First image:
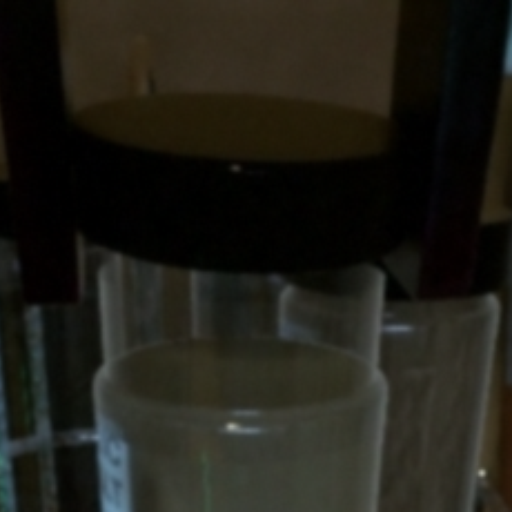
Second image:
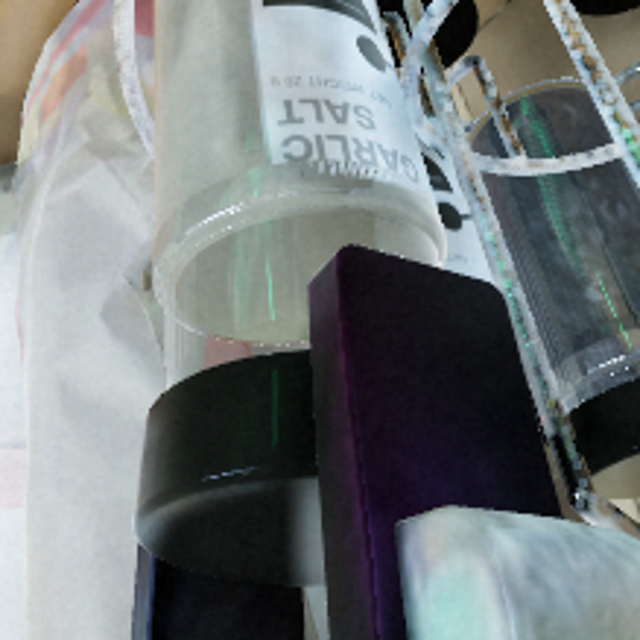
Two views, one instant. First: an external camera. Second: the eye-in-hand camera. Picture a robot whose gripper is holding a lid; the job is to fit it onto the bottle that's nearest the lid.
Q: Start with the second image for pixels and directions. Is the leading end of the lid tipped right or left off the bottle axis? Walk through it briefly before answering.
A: Leading end at (326, 431)
10 mm back along its center line: (328, 518)
If it were straight, that would be at (339, 518)
The difference has a component of 10.1 px left
At about 8.54 px/mm, that's 10.1 / 8.54 = 1.2 mm
Its rear end leans asin(1.2 / 10) = 7° that way, so its leading end points right
=> right

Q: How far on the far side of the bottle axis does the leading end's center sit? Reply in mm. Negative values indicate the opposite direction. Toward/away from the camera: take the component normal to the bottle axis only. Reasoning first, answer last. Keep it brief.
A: The second image: leading end at (326, 431), bottle at (303, 285)
The first image: leading end at (239, 221), bottle at (240, 368)
Let g be the gap along the axis, d the offset away from the second image's camera, and s the offset to the right in the second image
s ≈ 0.2 mm
In the second image it looks 18.0 mm out along the axis: 0.88 g + 0.47 d = 18.0
In the first image it looks -0.2 mm across the axis (right is positive): 0.78 d - 0.63 s = -0.2
Solving: g = 20.5 mm, d = -0.1 mm
=> -0.1

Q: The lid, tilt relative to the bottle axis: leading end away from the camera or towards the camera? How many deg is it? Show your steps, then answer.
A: Leading end at (326, 431)
10 mm back along its center line: (328, 518)
If it were straight, that would be at (339, 518)
The difference has a component of 1.1 px towards the camera
At about 2.16 px/mm, that's 1.1 / 2.16 = 0.5 mm
Its rear end leans asin(0.5 / 10) = 3° that way, so its leading end points away from the camera
=> 3° away
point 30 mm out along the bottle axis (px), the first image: (241, 144)
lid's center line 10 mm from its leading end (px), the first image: (242, 141)
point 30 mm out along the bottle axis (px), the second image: (336, 515)
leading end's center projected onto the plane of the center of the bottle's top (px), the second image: (305, 285)
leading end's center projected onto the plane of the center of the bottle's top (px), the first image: (239, 368)
